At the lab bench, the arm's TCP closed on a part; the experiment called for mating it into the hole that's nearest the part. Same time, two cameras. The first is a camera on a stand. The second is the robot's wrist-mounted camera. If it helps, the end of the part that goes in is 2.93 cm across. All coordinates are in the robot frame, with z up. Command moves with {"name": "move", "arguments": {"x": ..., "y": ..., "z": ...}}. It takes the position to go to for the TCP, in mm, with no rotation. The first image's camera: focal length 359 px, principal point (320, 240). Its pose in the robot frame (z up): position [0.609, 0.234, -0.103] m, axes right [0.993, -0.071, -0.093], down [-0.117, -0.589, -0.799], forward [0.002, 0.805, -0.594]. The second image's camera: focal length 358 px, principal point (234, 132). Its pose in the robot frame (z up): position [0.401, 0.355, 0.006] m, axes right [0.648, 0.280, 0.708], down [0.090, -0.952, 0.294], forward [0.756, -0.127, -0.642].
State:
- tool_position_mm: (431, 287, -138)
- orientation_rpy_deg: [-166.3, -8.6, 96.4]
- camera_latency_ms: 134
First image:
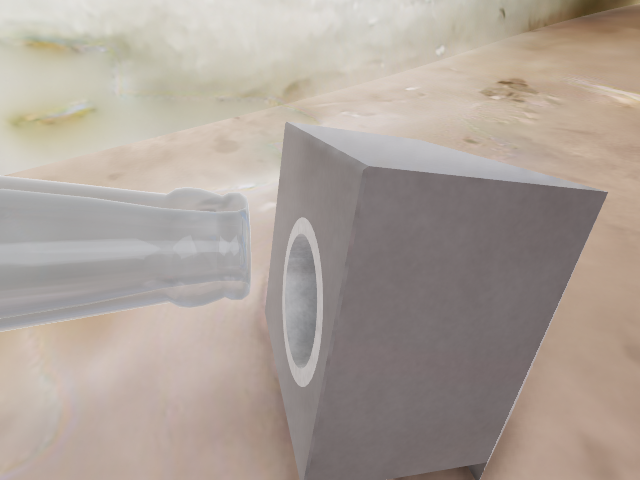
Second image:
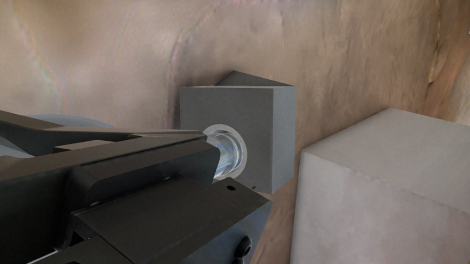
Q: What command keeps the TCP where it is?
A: {"name": "move", "arguments": {"x": 431, "y": 287, "z": -138}}
